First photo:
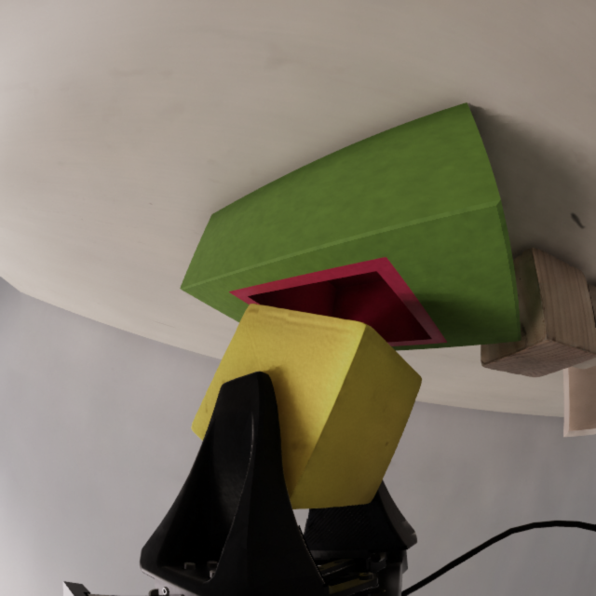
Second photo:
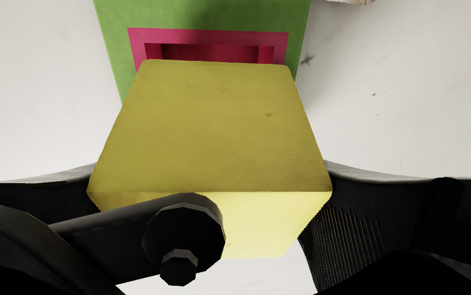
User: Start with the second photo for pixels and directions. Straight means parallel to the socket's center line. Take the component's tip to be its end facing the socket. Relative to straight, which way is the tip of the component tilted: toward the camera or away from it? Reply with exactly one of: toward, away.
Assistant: toward

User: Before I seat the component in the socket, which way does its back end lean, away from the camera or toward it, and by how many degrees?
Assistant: Away from the camera, by 14 degrees.

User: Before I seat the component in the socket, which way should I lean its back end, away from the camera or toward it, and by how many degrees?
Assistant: Toward the camera, by 14 degrees.

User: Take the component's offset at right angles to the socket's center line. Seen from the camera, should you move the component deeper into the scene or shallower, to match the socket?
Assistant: Shallower

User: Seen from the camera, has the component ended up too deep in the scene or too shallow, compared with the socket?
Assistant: Too deep

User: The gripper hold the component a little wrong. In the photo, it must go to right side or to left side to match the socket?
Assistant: Left side

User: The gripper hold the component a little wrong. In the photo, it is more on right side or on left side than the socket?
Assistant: Right side

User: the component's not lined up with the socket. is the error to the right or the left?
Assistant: to the right

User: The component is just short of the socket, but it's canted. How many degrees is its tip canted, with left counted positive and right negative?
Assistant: -3°

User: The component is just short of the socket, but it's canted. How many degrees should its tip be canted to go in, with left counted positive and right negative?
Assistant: +3°
